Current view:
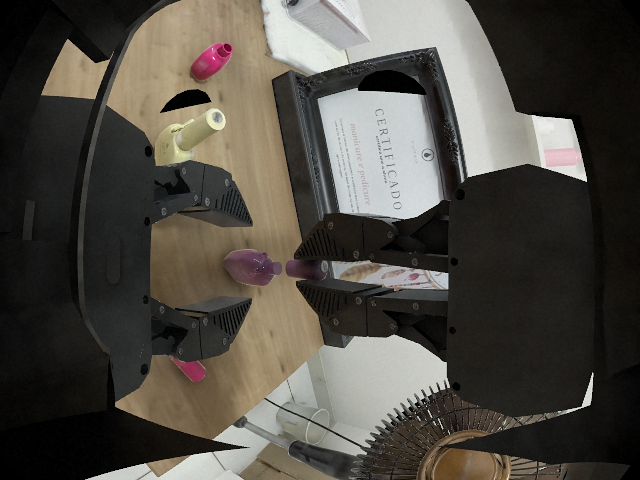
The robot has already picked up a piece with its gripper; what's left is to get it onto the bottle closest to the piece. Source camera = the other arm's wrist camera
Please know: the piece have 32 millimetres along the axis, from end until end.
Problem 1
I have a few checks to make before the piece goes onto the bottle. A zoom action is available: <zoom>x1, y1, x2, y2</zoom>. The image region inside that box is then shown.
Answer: <zoom>260, 220, 360, 320</zoom>
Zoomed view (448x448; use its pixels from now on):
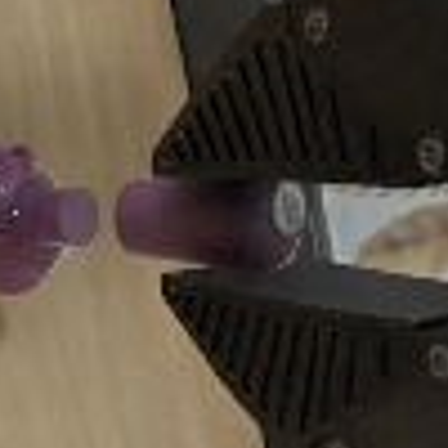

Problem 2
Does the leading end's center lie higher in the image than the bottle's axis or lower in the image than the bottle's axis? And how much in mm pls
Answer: 0.1 mm higher

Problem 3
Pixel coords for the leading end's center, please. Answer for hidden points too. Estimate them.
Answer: (140, 216)

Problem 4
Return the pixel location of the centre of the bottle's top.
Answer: (80, 217)

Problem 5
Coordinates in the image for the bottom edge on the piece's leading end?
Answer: (140, 258)

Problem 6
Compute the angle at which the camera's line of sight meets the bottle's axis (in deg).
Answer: 47

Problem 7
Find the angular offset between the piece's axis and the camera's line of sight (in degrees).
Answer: 46

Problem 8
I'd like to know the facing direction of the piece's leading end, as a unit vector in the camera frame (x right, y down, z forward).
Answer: [-0.79, 0.05, 0.62]

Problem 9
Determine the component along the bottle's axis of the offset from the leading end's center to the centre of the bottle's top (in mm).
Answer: 15.1

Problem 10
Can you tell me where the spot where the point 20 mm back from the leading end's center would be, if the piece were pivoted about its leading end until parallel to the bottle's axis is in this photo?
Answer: (228, 217)

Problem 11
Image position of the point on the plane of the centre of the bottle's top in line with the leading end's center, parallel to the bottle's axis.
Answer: (80, 216)

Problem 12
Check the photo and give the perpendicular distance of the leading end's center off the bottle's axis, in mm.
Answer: 0.2
